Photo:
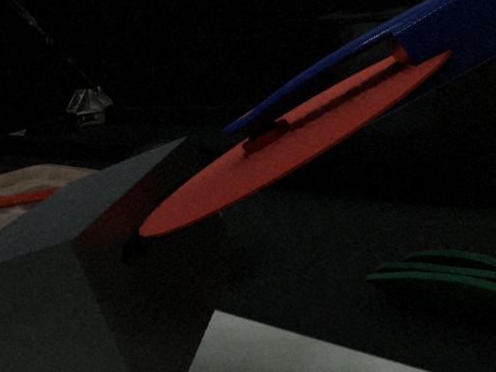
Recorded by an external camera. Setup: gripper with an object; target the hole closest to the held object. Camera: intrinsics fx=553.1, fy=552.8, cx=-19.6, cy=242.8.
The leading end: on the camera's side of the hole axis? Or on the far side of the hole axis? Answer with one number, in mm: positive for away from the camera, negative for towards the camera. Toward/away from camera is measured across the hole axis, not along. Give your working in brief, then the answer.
Leading end at (140, 227), hole at (163, 213)
Gap along the axis ≈ 1.0 mm
Pushed straight in, it lands at (136, 229)
Its miss has a component of 30.4 px towards the camera
Scale that way ≈ 1.62 px/mm
Offset = 30.4 / 1.62 = 18.8 mm
So: -18.8

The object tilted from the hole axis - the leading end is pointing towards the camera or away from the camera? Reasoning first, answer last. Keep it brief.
If it were straight, the object would be seen about 67° from end-on
It's seen about 76° from end-on
Its back end leans 76 - 67 = 9° away from the camera, so its leading end points towards the camera
So: towards

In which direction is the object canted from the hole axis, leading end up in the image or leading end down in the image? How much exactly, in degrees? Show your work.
Leading end at (140, 227)
50 mm back along its center line: (378, 81)
If it were straight, that would be at (417, 143)
The difference has a component of 72.1 px up in the image
At about 5.79 px/mm, that's 72.1 / 5.79 = 12.5 mm
Its back end leans asin(12.5 / 50) = 14° that way, so its leading end points down in the image
So: down, 14°
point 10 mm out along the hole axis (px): (203, 200)
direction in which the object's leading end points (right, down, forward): [-0.72, 0.51, 0.47]
